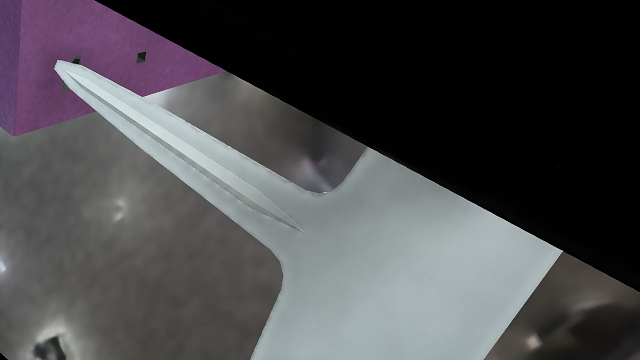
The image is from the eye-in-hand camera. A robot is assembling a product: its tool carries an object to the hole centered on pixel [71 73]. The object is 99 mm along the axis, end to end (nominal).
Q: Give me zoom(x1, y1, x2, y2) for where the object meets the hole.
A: zoom(0, 0, 240, 240)
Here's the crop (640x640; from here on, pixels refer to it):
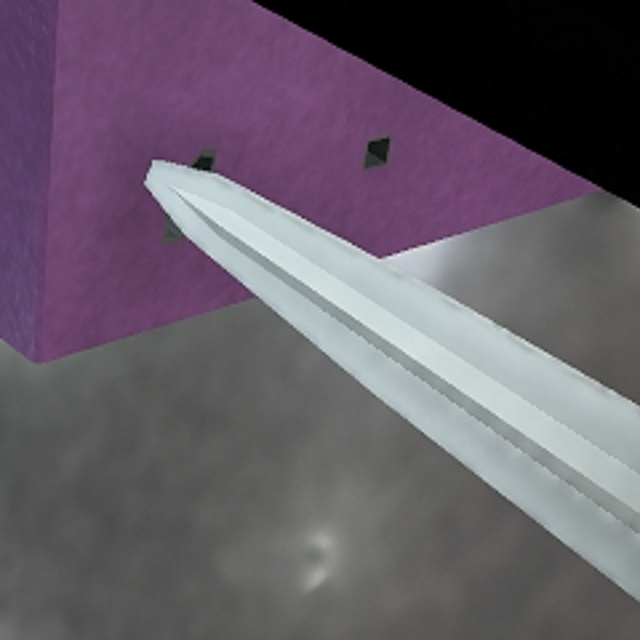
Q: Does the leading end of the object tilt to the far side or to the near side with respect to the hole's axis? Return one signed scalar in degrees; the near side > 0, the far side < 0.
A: 4
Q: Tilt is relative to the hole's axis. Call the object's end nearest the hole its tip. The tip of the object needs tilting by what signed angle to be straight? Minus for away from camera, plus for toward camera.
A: -4°
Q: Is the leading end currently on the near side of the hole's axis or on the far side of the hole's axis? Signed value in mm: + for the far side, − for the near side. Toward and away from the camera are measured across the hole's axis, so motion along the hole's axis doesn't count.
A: -10.9
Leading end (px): (153, 172)
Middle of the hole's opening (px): (189, 197)
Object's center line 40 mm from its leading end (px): (564, 450)
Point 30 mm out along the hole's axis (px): (450, 379)
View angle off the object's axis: 52°
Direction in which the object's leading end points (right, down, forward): [-0.82, -0.53, 0.21]
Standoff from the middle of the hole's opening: 5.4 mm
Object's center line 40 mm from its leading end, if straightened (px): (546, 447)
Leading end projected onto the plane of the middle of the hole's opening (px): (106, 139)
